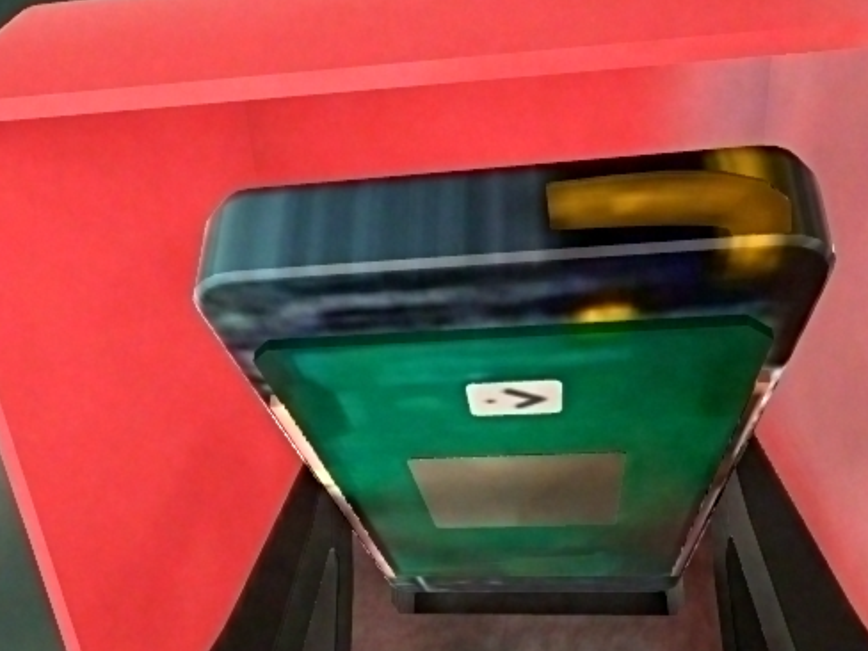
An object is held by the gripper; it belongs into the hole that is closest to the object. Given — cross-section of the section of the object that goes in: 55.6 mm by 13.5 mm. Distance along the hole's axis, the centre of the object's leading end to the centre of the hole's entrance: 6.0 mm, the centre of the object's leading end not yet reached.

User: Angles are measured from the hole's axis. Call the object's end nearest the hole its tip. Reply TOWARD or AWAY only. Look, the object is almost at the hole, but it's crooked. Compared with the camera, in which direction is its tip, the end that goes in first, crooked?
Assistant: AWAY

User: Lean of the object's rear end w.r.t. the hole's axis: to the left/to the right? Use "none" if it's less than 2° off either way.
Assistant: none

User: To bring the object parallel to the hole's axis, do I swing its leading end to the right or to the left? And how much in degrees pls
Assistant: 0°

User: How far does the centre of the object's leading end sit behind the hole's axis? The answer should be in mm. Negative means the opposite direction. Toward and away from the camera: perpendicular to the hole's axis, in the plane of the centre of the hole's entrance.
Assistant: -0.5

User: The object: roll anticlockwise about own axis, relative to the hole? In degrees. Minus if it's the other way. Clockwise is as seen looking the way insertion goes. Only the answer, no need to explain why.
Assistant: 0

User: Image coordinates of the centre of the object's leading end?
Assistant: [530, 566]

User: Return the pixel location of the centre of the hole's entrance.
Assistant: [533, 573]

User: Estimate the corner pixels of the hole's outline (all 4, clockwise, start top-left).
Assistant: [395, 535], [677, 532], [686, 615], [390, 613]

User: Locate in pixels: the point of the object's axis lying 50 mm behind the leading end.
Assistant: [520, 474]

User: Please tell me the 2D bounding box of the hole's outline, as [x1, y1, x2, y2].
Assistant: [390, 532, 686, 615]

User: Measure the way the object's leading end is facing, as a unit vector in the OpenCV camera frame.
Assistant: [0.16, 0.43, 0.89]

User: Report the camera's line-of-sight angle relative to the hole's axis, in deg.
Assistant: 19°

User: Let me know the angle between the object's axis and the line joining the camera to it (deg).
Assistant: 16°

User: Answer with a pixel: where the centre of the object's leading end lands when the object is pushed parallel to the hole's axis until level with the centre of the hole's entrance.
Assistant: [531, 575]

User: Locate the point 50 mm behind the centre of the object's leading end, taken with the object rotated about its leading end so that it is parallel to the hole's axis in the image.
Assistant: [516, 456]
